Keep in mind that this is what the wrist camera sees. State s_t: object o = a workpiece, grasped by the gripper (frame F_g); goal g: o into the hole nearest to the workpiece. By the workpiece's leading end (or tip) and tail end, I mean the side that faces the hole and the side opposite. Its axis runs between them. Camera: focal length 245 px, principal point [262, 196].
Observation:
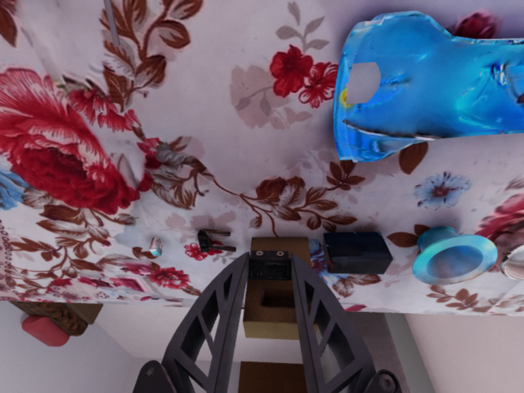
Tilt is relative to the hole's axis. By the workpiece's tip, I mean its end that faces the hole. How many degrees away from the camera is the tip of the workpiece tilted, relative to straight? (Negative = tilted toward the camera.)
-15°
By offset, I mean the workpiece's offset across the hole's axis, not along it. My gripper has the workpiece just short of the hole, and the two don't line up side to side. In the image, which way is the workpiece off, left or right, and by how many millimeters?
Left, 6.8 mm
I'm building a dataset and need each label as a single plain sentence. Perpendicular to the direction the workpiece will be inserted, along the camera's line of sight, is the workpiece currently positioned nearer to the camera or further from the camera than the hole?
It is positioned further from the camera.
